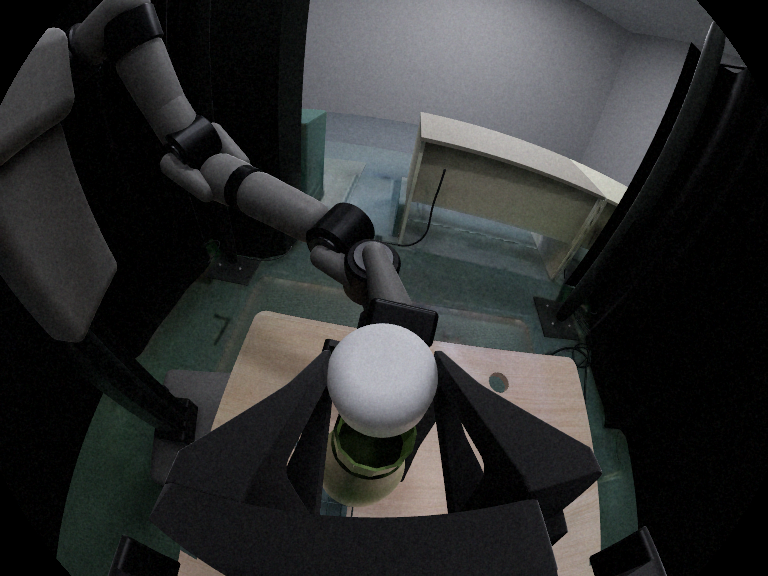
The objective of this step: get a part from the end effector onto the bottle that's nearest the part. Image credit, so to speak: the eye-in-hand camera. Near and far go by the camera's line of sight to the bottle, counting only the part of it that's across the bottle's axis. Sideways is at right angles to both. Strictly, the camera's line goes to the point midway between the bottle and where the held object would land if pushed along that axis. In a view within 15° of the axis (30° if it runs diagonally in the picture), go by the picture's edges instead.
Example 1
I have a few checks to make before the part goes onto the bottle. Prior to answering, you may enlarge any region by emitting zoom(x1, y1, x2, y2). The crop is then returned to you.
zoom(280, 280, 480, 480)
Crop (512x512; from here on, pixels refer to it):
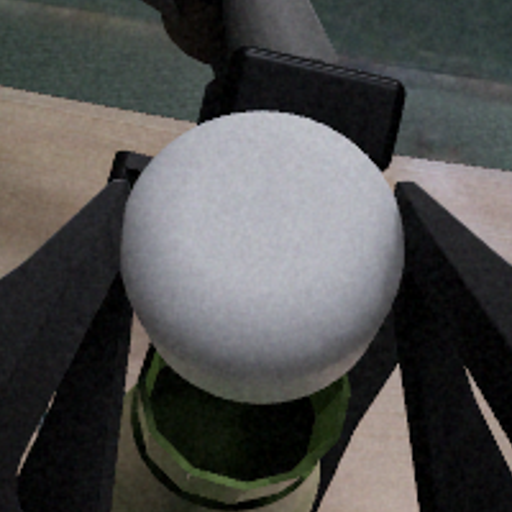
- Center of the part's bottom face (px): [261, 282]
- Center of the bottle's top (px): [245, 386]
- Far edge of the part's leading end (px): [304, 179]
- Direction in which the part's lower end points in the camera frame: [-0.02, 0.61, 0.79]
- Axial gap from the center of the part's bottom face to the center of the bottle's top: 8.8 mm
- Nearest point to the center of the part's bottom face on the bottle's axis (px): [252, 373]
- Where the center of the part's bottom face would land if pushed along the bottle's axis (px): [254, 299]
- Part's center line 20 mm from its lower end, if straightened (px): [279, 233]
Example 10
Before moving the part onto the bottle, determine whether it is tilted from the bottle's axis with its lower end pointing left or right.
Right
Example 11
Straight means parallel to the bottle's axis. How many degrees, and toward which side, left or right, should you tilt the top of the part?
5 degrees, right
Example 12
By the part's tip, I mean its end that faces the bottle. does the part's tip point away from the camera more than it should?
yes
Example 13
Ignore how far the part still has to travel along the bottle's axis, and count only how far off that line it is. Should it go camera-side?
Yes.
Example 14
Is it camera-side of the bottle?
No.
